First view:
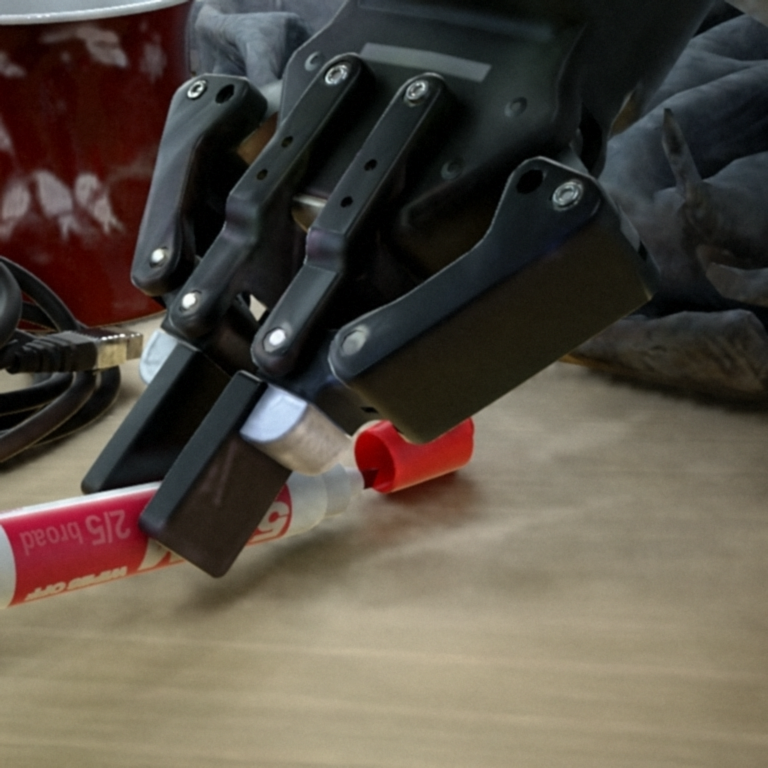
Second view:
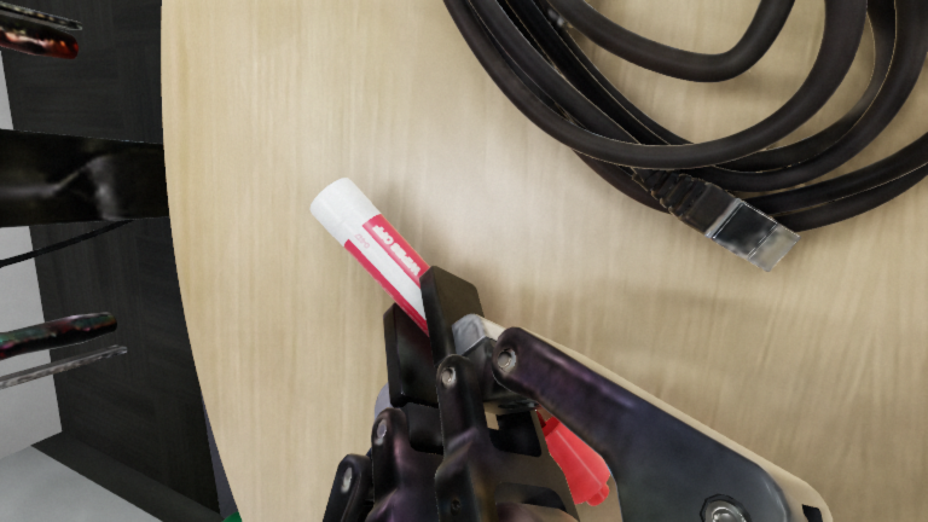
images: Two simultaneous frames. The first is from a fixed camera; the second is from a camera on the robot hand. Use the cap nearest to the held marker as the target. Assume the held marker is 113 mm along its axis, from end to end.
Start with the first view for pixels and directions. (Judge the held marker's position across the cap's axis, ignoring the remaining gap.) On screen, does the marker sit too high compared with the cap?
No
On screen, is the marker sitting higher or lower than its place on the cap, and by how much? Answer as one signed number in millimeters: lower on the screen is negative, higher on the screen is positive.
-2.4 mm
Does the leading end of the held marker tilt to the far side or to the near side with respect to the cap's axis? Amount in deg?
4 degrees to the far side
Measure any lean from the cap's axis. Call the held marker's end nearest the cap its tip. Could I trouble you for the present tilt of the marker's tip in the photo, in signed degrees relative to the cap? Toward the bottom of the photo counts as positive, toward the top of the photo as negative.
+9°
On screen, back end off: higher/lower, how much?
Higher, 9°
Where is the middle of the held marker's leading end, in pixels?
[376, 473]
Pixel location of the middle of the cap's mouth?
[375, 461]
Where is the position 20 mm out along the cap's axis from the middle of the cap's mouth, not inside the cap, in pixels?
[308, 490]
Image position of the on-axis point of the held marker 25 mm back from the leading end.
[289, 492]
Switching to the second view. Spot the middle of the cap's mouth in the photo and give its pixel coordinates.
[546, 429]
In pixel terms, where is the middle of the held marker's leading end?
[543, 425]
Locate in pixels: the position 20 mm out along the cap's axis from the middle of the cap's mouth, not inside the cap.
[508, 384]
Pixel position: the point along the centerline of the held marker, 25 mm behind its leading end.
[496, 374]
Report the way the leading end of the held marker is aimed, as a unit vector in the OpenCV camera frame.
[0.68, 0.73, 0.02]
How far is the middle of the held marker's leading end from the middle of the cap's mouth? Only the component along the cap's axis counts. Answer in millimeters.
0.9 mm
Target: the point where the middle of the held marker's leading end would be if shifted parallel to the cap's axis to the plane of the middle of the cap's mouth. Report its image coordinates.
[545, 427]
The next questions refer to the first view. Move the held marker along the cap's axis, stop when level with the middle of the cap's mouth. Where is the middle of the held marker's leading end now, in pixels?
[378, 472]
